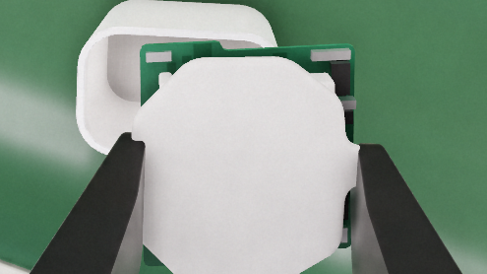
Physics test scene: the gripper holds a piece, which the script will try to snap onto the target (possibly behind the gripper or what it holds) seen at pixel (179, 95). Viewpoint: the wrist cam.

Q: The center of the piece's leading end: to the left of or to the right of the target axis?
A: Right
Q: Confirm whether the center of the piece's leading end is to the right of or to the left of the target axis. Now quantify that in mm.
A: 12.7 mm right
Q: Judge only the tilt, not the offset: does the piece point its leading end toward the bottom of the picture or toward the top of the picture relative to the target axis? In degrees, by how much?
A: 0°
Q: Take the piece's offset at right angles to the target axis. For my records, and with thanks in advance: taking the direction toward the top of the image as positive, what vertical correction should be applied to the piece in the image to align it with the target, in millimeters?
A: +1.5 mm
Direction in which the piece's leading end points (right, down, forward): [0.01, -0.15, 0.99]
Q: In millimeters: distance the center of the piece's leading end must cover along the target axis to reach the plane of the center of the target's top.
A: Hard to tell when looking along the axis: about 20 to 41 mm. A side view would settle it.
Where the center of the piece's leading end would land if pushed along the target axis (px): (241, 103)
